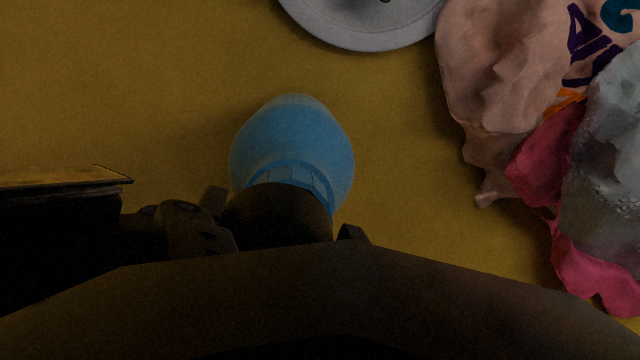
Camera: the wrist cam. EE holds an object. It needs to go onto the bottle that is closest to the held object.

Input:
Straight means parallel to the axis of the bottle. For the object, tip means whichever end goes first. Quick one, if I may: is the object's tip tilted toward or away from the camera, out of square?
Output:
Toward
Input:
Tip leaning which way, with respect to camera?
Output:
Toward the camera.
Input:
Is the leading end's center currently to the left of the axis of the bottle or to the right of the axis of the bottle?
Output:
left
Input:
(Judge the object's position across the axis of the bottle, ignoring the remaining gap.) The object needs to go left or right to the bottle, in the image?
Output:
Right
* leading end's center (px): (274, 235)
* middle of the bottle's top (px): (287, 222)
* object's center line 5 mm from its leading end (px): (273, 243)
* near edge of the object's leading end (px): (278, 181)
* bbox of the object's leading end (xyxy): [215, 182, 332, 285]
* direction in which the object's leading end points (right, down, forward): [-0.03, -0.36, 0.93]
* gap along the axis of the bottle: 15.4 mm
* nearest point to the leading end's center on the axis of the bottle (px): (287, 237)
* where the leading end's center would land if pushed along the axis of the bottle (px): (276, 221)
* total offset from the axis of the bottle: 4.1 mm
